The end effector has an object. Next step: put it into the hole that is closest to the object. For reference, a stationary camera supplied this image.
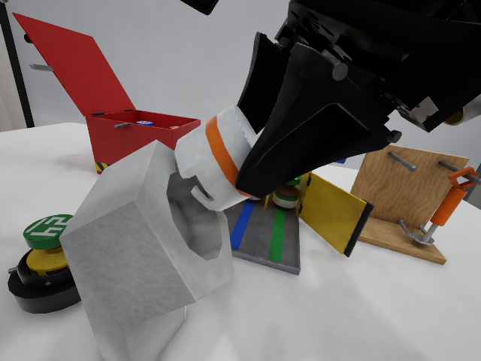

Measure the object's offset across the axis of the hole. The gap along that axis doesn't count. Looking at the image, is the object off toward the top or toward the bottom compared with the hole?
It's off toward the top of the image.
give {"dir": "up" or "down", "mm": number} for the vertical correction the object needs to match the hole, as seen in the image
{"dir": "down", "mm": 24}
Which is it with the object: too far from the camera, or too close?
Too far from the camera, 22 mm.
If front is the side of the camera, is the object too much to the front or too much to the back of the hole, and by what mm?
Too much to the back, 22 mm.
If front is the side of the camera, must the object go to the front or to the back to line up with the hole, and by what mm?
To the front, 22 mm.
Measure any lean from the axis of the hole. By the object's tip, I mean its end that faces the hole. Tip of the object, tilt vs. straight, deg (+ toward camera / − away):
-6°
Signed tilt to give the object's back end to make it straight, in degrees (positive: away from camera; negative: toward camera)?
+6°
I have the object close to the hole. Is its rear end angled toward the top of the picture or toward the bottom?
Top
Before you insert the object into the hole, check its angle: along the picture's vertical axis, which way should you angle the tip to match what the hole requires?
Up
